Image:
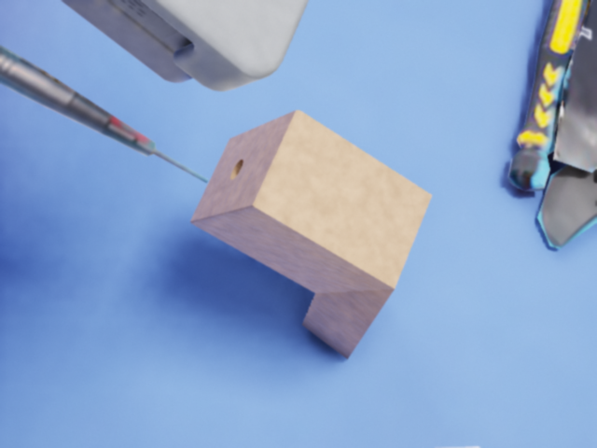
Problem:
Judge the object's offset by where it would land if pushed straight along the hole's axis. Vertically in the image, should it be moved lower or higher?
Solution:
Higher

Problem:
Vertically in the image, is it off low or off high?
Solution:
Low

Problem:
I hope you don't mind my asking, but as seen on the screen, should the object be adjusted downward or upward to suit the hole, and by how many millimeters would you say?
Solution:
Upward, 7.5 mm
